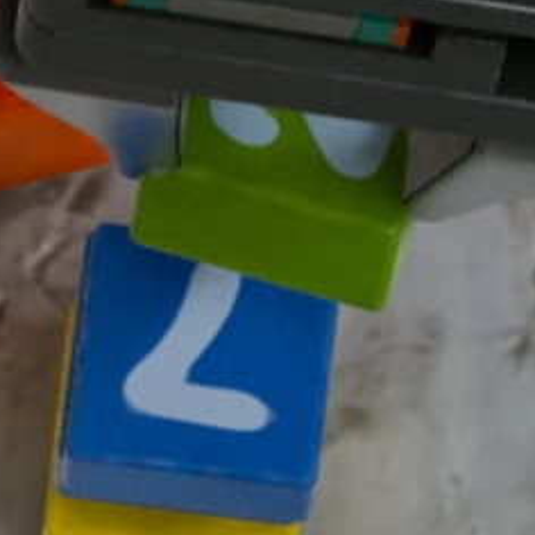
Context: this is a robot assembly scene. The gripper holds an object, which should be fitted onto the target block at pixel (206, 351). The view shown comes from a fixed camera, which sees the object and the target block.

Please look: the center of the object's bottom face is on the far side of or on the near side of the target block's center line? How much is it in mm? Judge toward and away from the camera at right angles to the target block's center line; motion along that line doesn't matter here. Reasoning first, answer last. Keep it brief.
Lower end at x=287, y=191, target block at x=206, y=351
Gap along the axis ≈ 24.4 mm
Pushed straight on, it lands at x=275, y=266
Its miss has a component of 94.8 px to the far side
Scale that way ≈ 8.53 px/mm
Offset = 94.8 / 8.53 = 11.1 mm
Final answer: Far side, 11.1 mm
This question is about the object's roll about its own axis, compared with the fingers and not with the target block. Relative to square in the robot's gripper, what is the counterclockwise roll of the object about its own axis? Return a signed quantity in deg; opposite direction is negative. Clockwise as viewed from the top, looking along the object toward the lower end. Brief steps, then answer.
Across its lower end, its midline runs from x=160, y=154 to x=414, y=228
Square in the fingers, that would run from x=156, y=171 to x=418, y=211
So it's rolled about 11° clockwise
Final answer: -11
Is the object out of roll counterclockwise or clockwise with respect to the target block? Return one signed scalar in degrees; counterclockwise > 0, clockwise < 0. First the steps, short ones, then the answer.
Across its lower end, its midline runs from x=160, y=154 to x=414, y=228
Matched to the target block, that would run from x=156, y=172 to x=418, y=209
So it's rolled about 11° clockwise
Final answer: -11
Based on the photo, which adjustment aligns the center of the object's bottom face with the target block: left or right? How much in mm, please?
Left, 6.2 mm
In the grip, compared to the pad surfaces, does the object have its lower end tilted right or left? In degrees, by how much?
0°
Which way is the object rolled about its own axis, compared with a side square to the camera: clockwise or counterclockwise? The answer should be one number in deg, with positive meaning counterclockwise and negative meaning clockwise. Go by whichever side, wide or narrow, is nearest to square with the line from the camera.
-7
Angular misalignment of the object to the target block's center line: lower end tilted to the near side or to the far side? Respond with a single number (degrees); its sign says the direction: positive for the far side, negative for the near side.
-23
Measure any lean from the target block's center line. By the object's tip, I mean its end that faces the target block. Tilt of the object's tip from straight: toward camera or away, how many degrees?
Toward, 23°
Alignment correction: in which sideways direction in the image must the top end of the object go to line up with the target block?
Left
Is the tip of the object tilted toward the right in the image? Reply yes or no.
no
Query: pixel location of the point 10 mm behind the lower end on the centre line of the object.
x=300, y=128
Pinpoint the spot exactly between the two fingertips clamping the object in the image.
x=294, y=151
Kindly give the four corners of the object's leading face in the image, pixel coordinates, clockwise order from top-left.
x=195, y=64, x=447, y=137, x=381, y=321, x=125, y=245
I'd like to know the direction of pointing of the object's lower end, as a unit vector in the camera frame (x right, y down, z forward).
[-0.12, 0.66, 0.74]
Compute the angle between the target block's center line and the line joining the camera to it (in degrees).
19°
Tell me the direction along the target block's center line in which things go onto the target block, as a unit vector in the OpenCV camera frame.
[-0.04, 0.33, 0.94]
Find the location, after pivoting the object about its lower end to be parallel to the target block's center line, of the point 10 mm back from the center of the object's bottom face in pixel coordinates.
x=292, y=159
